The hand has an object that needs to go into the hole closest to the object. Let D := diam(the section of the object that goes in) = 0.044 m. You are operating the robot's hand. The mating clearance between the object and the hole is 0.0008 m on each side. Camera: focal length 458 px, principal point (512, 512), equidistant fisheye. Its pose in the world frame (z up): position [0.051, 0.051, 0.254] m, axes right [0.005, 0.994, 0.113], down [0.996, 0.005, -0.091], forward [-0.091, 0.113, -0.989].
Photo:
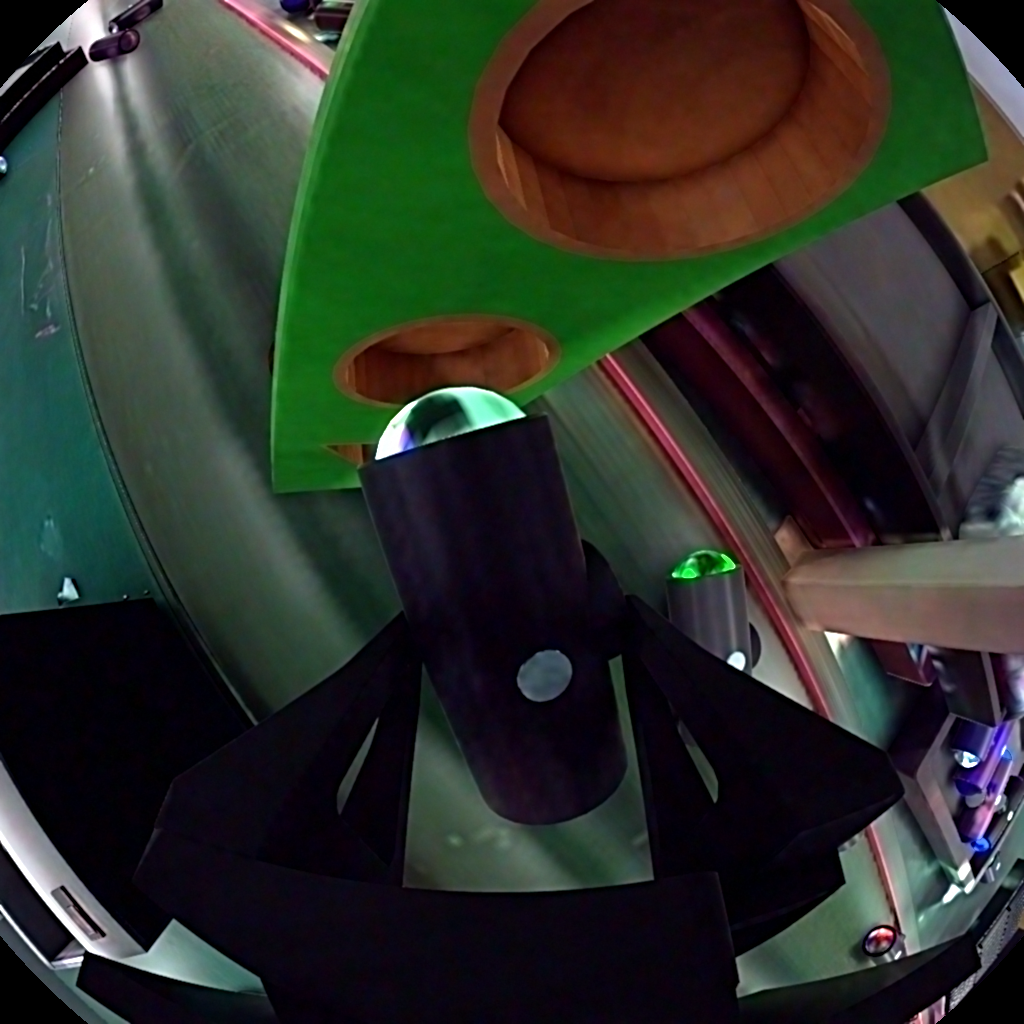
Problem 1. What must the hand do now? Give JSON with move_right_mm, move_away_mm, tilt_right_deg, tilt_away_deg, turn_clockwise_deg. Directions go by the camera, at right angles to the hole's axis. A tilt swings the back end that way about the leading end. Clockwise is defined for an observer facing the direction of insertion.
{"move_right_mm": 2.6, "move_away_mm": 0.1, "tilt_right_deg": -9, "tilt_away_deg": -14, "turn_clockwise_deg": 0}
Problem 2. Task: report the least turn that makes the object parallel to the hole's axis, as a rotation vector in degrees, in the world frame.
[2, -14, -9]
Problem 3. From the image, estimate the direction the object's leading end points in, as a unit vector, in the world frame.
[-0.93, -0.29, 0.24]
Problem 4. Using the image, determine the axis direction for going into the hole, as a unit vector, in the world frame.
[-0.99, -0.13, 0.00]
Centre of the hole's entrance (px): (447, 371)
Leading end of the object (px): (438, 392)
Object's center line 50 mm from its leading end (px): (498, 600)
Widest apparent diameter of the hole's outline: 203 px
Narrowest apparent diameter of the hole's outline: 80 px
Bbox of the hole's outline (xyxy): [345, 321, 547, 405]
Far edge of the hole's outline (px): (450, 403)
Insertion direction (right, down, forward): [-0.14, -0.99, 0.07]
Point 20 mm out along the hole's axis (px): (457, 457)
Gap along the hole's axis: 4.8 mm
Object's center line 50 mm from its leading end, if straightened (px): (467, 621)
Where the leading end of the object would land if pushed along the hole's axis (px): (436, 372)
